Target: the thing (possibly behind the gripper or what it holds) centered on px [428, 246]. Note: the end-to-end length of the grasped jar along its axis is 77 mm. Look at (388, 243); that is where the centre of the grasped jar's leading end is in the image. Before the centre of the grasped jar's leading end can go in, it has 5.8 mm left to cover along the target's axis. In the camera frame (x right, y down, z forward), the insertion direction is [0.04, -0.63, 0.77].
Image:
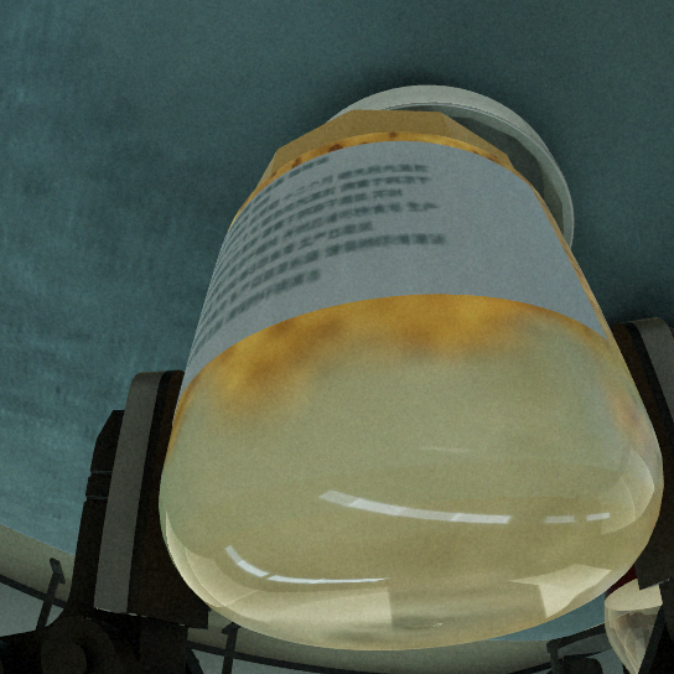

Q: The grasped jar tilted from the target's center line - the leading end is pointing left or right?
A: Left
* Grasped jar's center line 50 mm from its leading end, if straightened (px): (384, 439)
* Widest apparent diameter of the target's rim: 274 px
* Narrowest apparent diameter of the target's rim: 229 px

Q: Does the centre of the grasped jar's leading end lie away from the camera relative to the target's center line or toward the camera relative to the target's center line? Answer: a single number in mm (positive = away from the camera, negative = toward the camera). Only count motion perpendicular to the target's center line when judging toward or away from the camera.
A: -5.4

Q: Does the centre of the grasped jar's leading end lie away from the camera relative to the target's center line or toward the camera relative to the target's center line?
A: Toward
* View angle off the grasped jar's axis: 37°
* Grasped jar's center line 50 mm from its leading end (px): (407, 445)

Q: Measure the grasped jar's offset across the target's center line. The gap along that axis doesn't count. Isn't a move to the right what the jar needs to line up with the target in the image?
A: Yes

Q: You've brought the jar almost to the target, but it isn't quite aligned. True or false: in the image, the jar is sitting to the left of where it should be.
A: True
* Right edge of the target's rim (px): (563, 242)

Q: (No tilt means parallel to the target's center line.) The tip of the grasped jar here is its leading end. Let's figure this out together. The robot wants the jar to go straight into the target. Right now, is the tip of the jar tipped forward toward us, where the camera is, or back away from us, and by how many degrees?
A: Forward toward us, 2 degrees.

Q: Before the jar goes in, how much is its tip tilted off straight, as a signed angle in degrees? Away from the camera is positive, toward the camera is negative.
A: -2°
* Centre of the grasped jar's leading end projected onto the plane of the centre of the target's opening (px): (388, 228)
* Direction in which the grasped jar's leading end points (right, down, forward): [-0.03, -0.66, 0.75]
